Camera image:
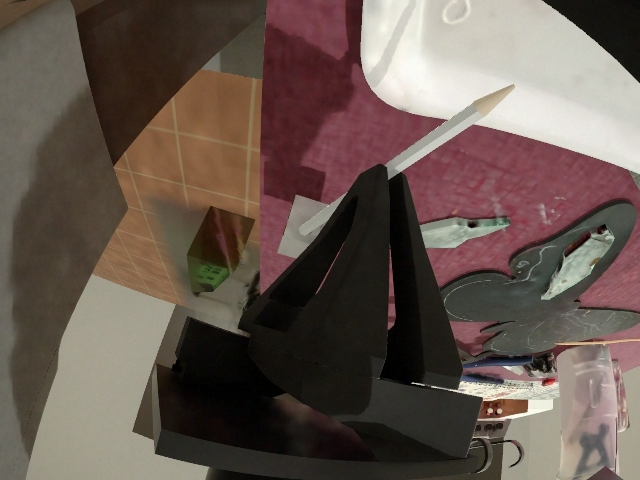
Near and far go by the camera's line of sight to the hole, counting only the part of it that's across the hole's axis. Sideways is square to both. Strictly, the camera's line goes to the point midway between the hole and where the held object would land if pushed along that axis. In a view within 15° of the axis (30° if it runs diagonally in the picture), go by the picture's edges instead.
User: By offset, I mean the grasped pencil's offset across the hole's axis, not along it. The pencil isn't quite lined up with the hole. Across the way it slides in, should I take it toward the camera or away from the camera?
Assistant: away
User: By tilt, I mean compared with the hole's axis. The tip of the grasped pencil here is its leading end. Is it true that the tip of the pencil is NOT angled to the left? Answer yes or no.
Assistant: no
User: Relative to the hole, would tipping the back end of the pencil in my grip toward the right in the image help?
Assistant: No
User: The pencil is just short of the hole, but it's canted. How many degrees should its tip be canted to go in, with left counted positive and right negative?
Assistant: -16°
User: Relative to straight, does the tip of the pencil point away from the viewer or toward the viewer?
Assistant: toward
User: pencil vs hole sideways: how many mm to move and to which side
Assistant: 3.5 mm, right
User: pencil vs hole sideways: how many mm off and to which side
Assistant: 3.5 mm, left
